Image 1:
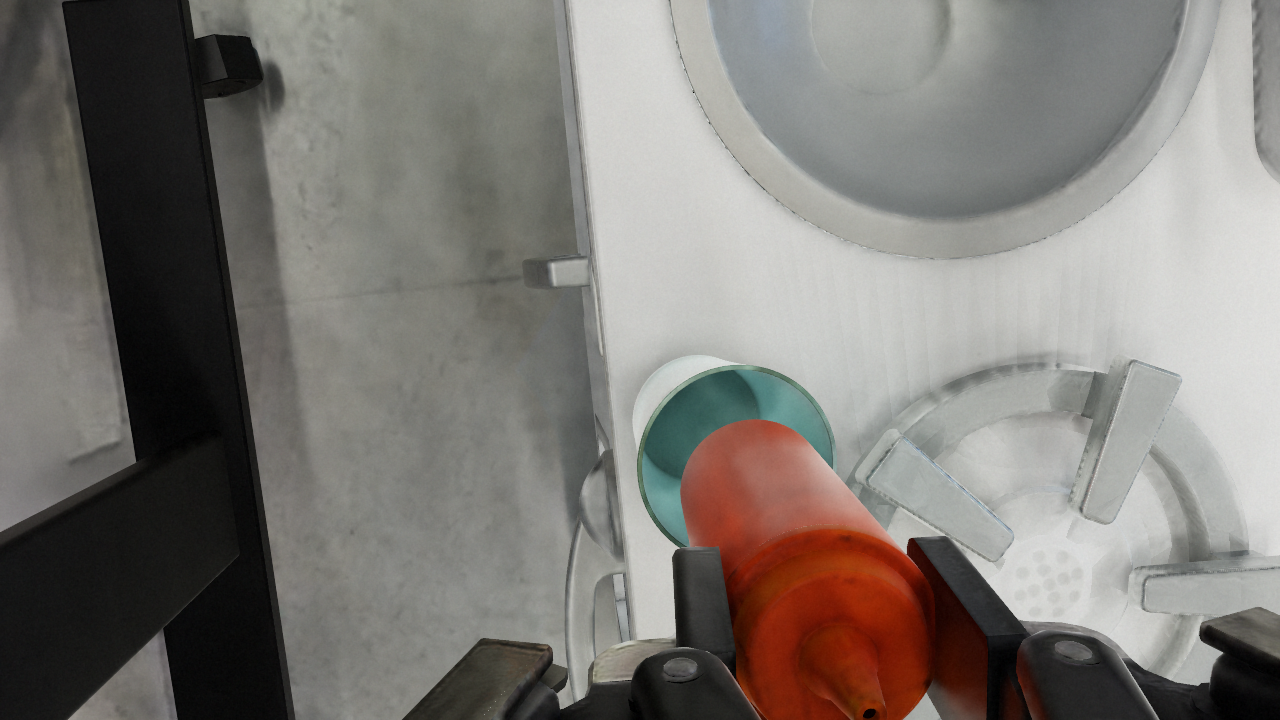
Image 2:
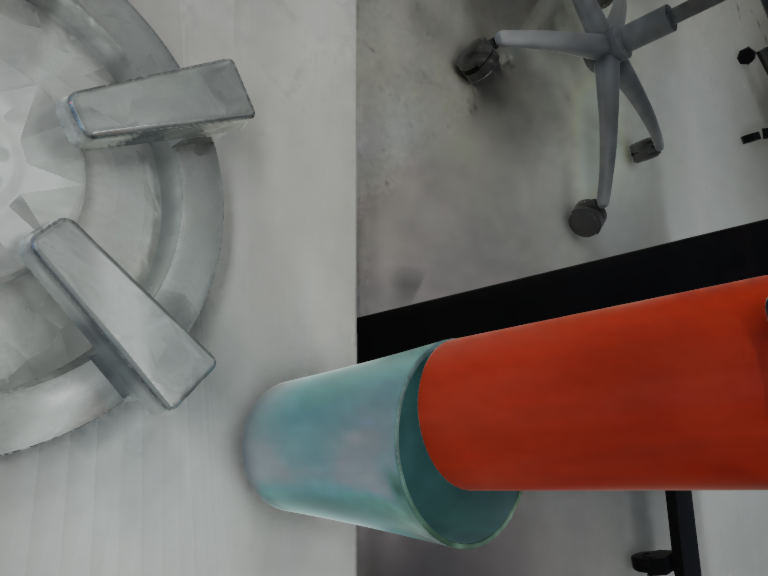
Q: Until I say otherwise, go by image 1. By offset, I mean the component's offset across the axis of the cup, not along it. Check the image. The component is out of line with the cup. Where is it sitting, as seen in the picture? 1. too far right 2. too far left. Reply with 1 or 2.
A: 1
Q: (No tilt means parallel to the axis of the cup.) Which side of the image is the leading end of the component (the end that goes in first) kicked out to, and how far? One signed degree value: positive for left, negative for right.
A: -3°
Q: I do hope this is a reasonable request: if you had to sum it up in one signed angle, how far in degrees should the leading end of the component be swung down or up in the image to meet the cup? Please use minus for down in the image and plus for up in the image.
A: -2°
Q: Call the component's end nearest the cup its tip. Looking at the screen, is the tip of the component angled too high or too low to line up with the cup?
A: Too high
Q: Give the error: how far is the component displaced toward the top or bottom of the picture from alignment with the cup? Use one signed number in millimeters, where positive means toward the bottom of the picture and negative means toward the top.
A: +6 mm
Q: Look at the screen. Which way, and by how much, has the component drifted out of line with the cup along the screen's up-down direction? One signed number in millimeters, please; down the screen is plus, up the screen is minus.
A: +6 mm
